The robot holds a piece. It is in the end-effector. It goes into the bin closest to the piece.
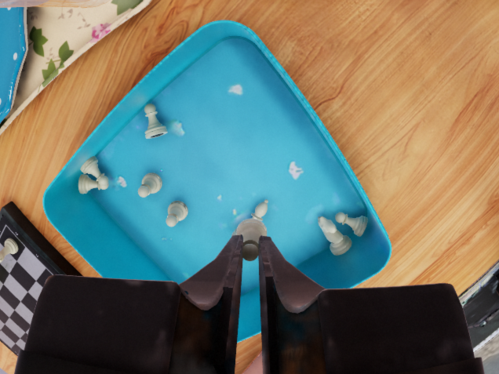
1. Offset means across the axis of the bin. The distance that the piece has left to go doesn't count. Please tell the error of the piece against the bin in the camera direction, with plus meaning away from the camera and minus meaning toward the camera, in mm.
-15.8 mm
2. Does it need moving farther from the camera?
Yes.
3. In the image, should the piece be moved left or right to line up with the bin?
Left
